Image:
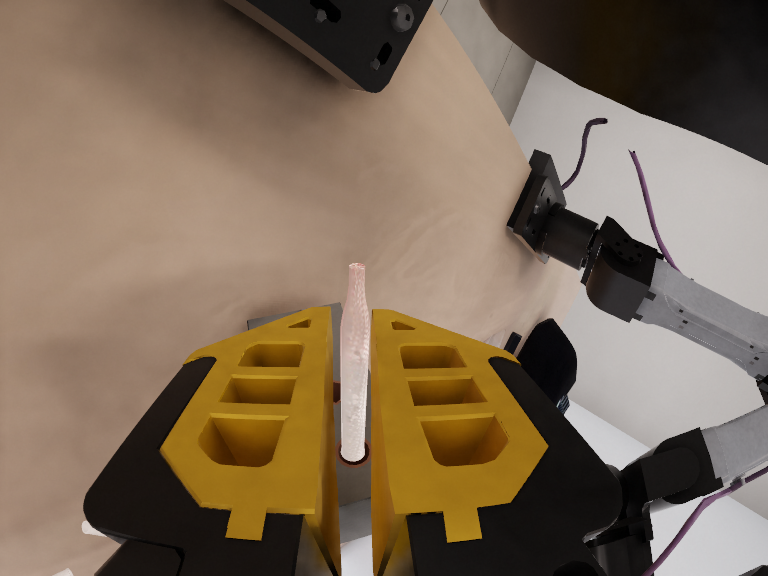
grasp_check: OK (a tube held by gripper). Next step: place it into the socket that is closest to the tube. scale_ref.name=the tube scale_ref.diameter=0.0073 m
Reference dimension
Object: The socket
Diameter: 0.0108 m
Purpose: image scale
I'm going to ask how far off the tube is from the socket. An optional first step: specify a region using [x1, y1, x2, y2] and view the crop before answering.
[280, 370, 450, 540]
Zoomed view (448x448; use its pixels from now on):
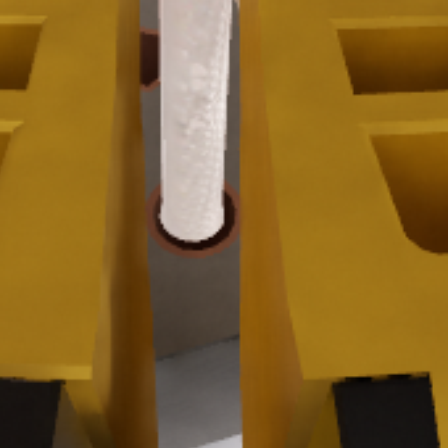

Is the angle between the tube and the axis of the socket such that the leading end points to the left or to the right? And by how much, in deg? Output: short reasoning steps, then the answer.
Leading end at (192, 215)
30 mm back along its center line: (195, 29)
If it were straight, that would be at (188, 70)
The difference has a component of 8.1 px to the right
At about 10.61 px/mm, that's 8.1 / 10.61 = 0.8 mm
Its back end leans asin(0.8 / 30) = 2° that way, so its leading end points to the left
Answer: left, 2°

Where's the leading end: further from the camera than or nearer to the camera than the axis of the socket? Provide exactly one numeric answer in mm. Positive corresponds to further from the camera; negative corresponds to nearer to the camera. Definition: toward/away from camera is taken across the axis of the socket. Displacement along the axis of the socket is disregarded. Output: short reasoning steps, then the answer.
Leading end at (192, 215), socket at (194, 213)
Gap along the axis ≈ 14.6 mm
Pushed straight in, it lands at (193, 266)
Its miss has a component of 52.1 px nearer to the camera
Scale that way ≈ 6.75 px/mm
Offset = 52.1 / 6.75 = 7.7 mm
Answer: -7.7

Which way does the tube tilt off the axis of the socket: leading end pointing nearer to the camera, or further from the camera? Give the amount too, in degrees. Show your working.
If it were straight, the tube would be seen about 27° from end-on
It's seen about 37° from end-on
Its back end leans 37 - 27 = 10° further from the camera, so its leading end points nearer to the camera
Answer: nearer, 10°

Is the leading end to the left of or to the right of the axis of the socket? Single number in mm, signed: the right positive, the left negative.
-0.3

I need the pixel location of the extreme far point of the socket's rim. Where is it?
(193, 178)

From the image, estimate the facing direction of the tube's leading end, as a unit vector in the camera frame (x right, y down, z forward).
[-0.06, 0.88, 0.48]

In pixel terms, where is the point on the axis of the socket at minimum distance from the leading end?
(193, 159)

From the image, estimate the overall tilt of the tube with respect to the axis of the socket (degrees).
10°
